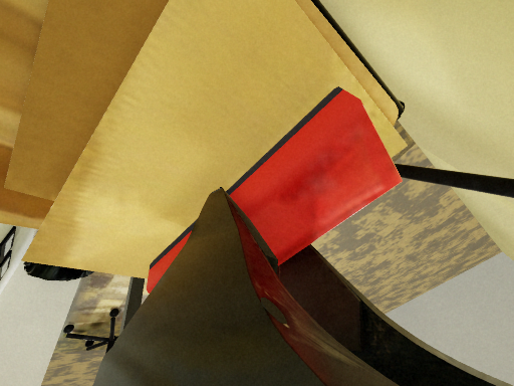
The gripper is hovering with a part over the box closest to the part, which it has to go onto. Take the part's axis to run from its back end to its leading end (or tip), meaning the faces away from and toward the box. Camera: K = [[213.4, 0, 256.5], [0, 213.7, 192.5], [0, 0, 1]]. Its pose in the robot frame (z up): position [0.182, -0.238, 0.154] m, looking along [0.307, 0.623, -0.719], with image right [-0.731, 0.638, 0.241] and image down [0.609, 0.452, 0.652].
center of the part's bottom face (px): (257, 210)
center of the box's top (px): (225, 200)
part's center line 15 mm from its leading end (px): (263, 229)
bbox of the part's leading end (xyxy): [153, 87, 376, 275]
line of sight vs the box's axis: 43.6°
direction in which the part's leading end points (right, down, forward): [-0.22, -0.66, 0.72]
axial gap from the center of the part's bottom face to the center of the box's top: 26.6 mm
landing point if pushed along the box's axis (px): (248, 183)
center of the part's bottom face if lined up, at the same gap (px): (230, 228)
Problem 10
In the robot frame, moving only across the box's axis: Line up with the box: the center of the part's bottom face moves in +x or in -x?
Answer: +x
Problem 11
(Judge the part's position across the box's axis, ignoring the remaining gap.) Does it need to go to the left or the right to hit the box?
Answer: left
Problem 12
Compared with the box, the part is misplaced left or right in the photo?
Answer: Right
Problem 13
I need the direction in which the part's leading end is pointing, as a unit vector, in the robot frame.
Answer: [-0.02, 0.01, -1.00]
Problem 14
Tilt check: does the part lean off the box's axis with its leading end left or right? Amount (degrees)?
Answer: right, 1.1°
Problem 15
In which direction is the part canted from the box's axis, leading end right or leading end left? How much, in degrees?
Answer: right, 1.1°
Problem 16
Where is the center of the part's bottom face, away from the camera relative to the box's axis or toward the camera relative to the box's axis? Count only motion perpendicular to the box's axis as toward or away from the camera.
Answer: toward
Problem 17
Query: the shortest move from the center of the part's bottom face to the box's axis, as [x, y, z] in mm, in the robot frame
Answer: [21.2, -2.8, 0.0]
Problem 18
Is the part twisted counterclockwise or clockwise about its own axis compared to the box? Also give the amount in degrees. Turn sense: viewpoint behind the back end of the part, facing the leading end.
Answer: clockwise, 1.3°
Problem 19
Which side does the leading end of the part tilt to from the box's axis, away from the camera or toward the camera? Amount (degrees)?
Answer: 0.0°
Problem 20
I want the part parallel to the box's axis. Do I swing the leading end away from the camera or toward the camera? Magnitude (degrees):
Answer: 0.0°
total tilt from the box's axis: 1.1°
